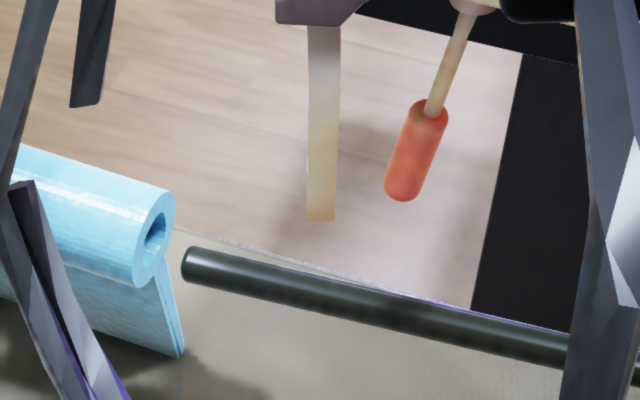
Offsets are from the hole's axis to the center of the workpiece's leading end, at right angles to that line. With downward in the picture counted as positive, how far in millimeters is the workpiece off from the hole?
+2.7 mm
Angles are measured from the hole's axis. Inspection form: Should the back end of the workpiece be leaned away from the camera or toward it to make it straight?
The back end should be leaned 3° toward the camera.
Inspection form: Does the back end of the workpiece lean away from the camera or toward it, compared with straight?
The back end leans 3° away from the camera.
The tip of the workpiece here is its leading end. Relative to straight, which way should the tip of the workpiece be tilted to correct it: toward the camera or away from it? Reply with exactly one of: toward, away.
away
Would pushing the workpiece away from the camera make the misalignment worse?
Yes
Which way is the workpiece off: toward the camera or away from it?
Away from the camera, 3.6 mm.
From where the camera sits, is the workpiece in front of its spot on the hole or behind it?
behind
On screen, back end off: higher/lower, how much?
Higher, 5°
